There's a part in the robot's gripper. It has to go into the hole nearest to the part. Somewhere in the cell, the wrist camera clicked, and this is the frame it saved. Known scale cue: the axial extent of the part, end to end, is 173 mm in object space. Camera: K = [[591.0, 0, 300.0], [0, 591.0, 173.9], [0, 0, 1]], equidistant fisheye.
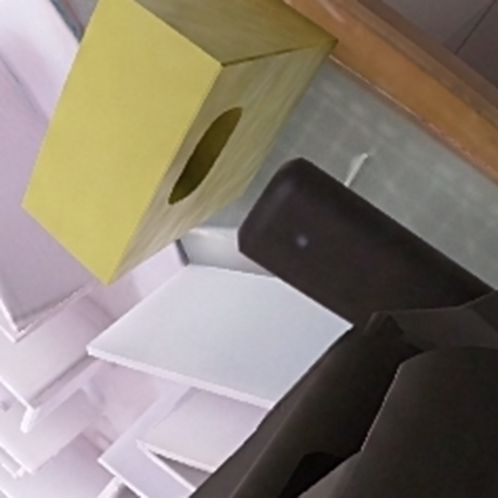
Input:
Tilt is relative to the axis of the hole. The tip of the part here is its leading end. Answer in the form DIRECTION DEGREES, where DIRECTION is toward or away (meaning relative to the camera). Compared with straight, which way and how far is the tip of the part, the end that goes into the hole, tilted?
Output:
toward 8
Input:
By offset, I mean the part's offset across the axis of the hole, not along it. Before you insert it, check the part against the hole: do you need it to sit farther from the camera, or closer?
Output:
Farther
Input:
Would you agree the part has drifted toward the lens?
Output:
Yes
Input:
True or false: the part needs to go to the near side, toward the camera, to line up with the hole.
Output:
False
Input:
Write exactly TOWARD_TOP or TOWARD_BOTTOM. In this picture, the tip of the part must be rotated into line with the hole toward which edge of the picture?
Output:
TOWARD_TOP
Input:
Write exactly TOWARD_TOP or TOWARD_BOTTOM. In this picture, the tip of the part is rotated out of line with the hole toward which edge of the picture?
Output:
TOWARD_BOTTOM
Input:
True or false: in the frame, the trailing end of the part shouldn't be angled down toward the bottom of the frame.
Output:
False
